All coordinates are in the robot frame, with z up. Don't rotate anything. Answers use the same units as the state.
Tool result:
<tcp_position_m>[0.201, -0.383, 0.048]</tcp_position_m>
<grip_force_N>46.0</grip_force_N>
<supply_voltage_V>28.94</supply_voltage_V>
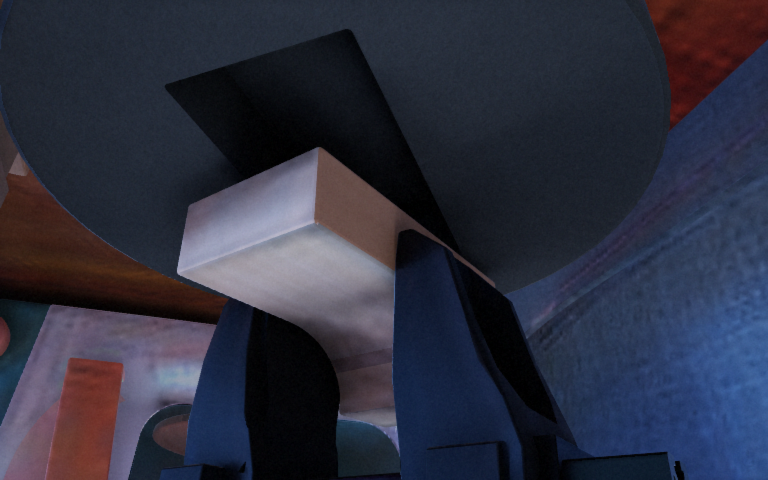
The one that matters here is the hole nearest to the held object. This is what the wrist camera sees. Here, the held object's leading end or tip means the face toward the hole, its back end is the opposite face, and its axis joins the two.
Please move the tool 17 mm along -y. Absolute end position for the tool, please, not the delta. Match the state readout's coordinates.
[0.201, -0.400, 0.048]
